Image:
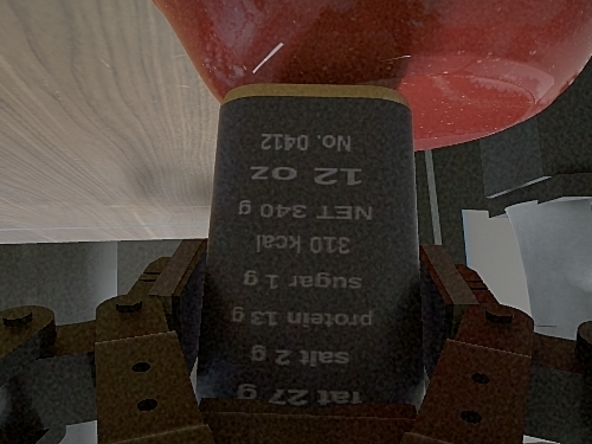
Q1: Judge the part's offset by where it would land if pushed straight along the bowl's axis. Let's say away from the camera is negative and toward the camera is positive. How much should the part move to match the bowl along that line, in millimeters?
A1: -13 mm
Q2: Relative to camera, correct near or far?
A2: Far
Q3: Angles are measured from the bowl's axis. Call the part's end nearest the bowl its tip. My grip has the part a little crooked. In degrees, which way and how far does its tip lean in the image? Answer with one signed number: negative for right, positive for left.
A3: -4°
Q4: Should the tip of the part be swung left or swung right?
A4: It should be swung left.
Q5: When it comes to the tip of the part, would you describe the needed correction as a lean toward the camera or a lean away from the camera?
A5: Toward
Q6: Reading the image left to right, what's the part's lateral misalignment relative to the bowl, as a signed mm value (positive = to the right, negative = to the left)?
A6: -26 mm
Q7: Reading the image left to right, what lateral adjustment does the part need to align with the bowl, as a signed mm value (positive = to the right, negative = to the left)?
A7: +26 mm
